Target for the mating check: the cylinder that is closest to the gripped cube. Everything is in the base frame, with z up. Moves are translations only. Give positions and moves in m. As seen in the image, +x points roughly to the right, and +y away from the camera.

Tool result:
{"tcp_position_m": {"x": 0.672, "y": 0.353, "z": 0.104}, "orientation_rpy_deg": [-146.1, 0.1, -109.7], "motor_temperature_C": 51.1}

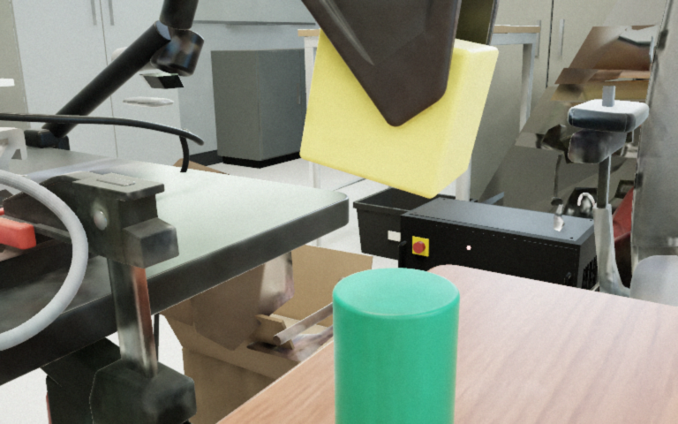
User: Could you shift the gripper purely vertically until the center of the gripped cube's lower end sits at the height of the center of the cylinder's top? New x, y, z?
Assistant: {"x": 0.672, "y": 0.353, "z": 0.075}

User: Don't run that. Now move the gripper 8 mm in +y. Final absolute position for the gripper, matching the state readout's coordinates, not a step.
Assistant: {"x": 0.672, "y": 0.361, "z": 0.104}
